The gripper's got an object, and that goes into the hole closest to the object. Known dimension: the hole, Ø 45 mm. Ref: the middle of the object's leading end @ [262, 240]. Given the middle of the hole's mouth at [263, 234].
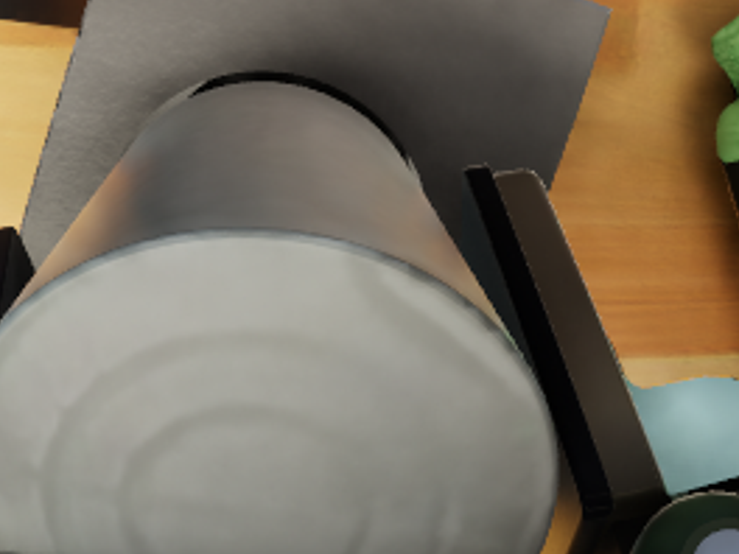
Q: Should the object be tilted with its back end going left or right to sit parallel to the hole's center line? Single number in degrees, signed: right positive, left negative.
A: -5.5
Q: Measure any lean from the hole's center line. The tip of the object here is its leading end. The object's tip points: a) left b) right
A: a
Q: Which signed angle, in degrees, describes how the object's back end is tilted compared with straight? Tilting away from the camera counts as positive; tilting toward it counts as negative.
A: +2.2°
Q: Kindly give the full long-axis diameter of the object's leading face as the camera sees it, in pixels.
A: 320 px
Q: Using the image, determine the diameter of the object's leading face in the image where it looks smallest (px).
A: 299 px
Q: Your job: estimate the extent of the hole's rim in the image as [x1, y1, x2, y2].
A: [104, 71, 428, 384]
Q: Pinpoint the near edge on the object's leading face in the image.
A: [318, 90]
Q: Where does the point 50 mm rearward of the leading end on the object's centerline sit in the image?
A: [254, 438]
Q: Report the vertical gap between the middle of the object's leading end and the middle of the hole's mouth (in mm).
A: 4 mm
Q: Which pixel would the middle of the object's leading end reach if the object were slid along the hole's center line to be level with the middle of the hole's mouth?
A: [265, 233]
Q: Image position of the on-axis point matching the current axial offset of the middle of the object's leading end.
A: [261, 241]
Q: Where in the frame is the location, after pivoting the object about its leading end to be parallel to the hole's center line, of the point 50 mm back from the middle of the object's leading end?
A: [204, 399]
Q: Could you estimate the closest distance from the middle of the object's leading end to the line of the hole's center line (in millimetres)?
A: 0 mm
